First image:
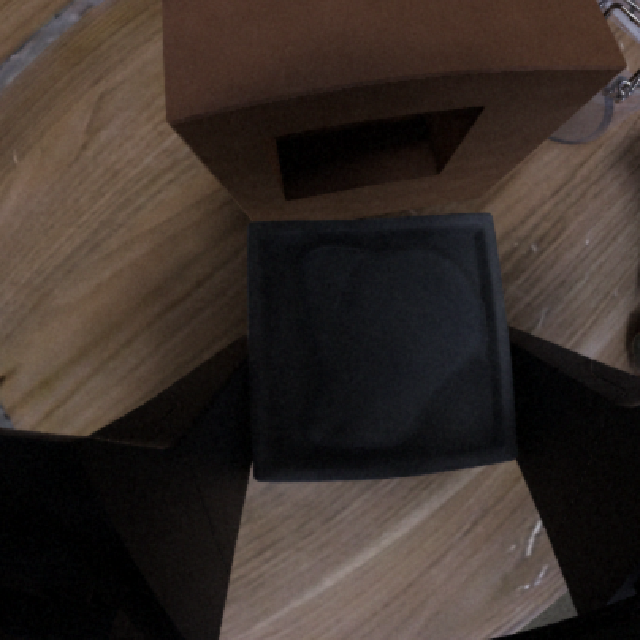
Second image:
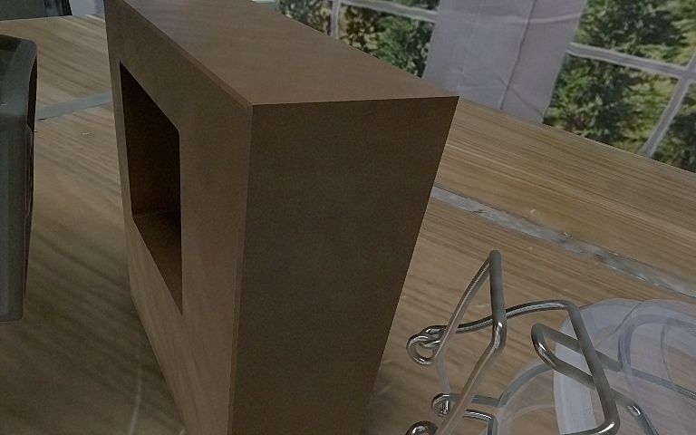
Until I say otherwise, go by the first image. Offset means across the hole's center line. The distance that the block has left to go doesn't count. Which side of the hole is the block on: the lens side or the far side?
the lens side
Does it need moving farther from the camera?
Yes.
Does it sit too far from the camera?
No.
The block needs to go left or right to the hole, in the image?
Right
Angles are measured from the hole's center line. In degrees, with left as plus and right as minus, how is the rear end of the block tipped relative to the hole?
+6°
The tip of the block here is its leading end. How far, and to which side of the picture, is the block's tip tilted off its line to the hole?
6° to the right
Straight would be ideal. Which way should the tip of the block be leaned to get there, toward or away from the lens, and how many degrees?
Toward the lens, 10°
